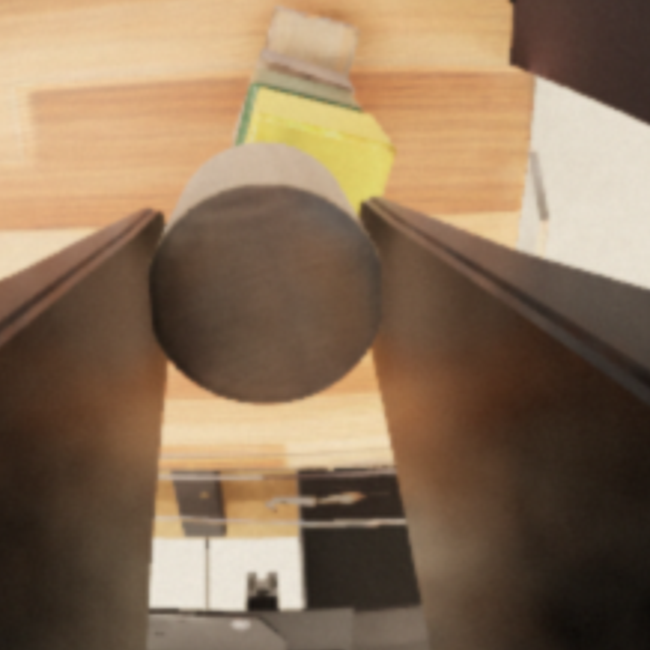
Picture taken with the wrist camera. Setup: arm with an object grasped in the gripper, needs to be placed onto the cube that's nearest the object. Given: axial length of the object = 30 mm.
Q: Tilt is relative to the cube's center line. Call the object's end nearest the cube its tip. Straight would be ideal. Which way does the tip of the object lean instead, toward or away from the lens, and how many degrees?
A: Away from the lens, 6°
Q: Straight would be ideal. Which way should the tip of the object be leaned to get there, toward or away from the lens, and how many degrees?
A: Toward the lens, 6°
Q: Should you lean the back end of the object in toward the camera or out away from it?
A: away
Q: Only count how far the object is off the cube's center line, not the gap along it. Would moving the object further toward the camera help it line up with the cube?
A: No
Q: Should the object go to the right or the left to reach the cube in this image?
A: The right
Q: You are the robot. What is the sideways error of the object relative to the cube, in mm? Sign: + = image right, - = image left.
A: -8.6 mm
